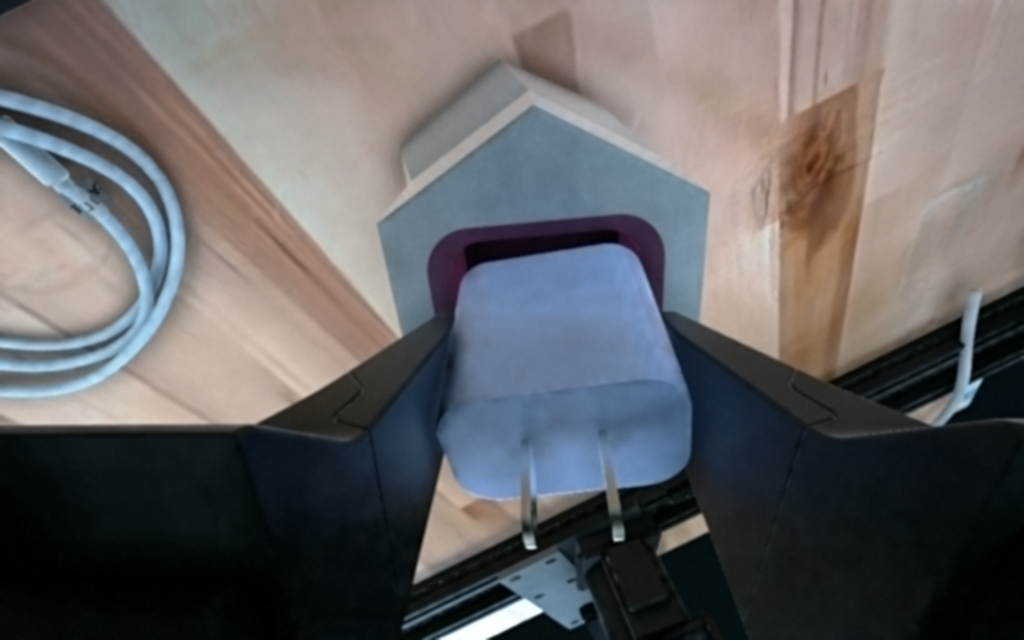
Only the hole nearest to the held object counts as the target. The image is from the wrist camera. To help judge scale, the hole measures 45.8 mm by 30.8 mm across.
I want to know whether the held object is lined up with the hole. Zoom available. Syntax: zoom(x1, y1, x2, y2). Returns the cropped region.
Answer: zoom(350, 160, 830, 640)
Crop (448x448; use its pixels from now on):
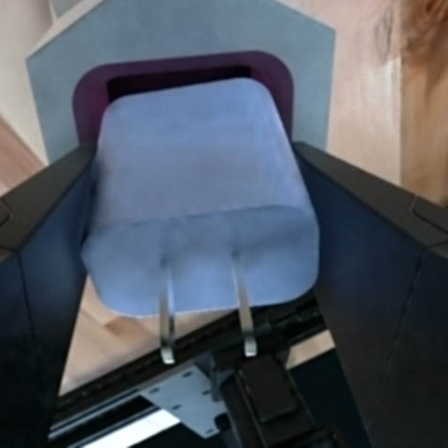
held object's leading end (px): (189, 132)
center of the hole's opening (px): (183, 127)
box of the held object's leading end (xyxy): [102, 77, 273, 179]
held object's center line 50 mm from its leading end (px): (204, 301)
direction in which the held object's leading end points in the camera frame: [0.01, -0.60, 0.80]
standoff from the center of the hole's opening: 3.7 mm
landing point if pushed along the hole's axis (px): (188, 126)
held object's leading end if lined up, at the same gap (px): (184, 133)
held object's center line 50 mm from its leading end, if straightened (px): (208, 268)
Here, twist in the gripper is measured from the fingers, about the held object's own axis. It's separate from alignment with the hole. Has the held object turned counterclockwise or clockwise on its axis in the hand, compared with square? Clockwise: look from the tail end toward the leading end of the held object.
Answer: counterclockwise
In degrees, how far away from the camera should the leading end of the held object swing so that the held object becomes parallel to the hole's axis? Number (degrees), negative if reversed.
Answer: 9
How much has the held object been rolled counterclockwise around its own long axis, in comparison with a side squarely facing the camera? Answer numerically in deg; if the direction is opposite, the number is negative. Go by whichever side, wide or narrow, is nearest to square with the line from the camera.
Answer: 4
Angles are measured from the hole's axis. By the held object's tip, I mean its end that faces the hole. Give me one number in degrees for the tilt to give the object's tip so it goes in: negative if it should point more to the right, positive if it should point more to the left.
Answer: +2°
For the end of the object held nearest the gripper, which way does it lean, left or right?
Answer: left
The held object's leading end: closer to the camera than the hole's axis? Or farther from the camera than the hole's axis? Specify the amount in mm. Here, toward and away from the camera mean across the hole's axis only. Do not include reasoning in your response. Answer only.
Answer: closer, 0.1 mm
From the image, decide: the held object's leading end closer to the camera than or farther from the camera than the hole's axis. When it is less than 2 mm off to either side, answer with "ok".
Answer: ok
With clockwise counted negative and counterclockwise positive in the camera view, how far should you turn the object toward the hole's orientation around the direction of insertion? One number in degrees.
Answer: -5°
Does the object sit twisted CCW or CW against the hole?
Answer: It sits twisted 5° CCW.
